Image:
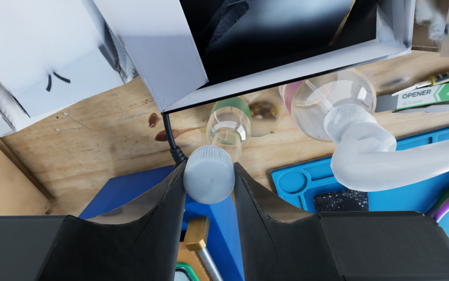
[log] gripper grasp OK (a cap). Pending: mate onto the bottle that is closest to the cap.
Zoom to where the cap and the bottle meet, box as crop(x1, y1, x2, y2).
crop(140, 90, 270, 220)
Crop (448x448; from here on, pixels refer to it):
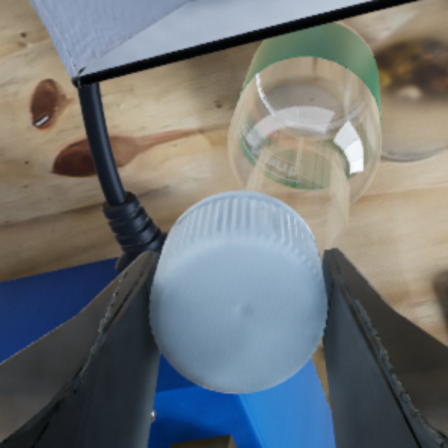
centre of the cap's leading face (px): (240, 265)
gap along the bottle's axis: 30.3 mm
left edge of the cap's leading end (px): (162, 254)
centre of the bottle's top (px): (292, 223)
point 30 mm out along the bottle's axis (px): (282, 301)
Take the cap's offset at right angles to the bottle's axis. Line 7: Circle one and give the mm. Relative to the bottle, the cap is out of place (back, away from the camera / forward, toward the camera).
Forward, toward the camera, 7.6 mm
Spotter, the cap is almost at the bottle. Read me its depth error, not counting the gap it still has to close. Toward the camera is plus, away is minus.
+7.6 mm
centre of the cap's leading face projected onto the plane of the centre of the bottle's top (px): (257, 189)
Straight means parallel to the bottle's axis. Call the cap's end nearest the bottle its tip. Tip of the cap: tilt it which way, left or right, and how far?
4° to the right
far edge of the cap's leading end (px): (230, 336)
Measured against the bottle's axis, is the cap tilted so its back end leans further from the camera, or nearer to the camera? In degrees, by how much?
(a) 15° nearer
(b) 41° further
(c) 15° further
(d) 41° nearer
a
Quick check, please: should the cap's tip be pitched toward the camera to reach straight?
Yes
